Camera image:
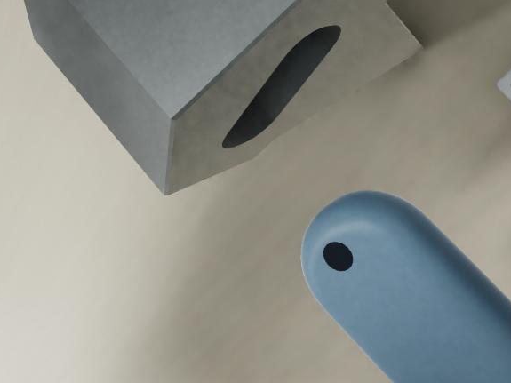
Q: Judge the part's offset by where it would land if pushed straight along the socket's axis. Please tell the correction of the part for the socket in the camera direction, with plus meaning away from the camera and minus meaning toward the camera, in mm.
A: -2 mm
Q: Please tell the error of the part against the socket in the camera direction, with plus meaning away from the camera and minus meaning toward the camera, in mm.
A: +2 mm
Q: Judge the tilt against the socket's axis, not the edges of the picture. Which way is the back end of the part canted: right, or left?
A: It's canted right.
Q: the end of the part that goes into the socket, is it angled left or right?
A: left
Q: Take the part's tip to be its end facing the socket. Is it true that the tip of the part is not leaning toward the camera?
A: No
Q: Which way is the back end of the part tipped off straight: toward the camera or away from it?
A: The back end is tipped away from the camera.
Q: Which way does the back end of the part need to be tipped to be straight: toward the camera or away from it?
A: The back end needs to be tipped toward the camera.
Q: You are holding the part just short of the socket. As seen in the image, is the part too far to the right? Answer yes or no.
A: No
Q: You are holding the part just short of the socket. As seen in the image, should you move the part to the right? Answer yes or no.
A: Yes
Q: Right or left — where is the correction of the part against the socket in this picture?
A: Right
